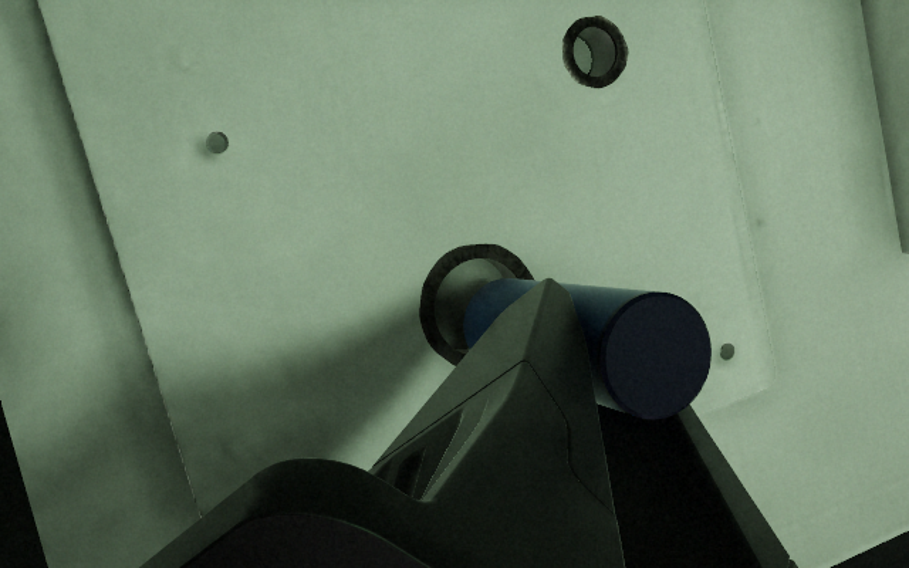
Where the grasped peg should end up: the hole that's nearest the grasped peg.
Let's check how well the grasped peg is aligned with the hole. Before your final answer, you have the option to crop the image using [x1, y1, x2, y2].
[360, 160, 700, 500]
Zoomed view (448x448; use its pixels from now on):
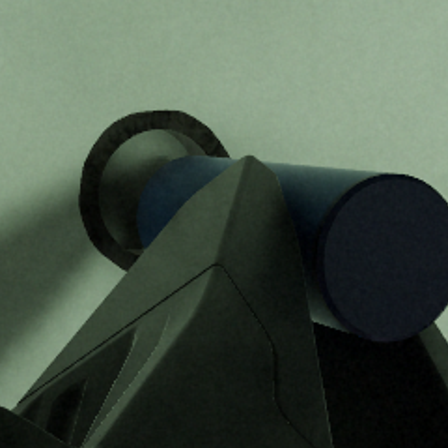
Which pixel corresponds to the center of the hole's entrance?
(159, 194)
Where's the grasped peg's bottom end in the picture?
(192, 215)
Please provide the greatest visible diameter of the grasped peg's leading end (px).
122
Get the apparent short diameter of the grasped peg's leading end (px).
111
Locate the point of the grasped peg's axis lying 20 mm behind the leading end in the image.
(258, 229)
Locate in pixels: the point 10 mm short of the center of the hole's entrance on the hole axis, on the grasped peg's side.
(188, 202)
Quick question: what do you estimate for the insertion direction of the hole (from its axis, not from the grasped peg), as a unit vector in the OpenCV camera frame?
[-0.33, -0.09, 0.94]
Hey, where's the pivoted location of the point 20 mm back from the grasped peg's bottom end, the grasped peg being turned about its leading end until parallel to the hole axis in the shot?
(257, 237)
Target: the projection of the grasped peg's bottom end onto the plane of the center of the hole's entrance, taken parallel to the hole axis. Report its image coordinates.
(186, 213)
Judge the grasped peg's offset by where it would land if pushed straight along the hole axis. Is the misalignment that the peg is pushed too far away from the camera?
Yes
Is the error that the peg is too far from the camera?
Yes
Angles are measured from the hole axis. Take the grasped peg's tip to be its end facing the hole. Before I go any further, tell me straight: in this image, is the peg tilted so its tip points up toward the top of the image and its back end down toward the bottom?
No
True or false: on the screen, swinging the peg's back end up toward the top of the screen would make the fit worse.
True
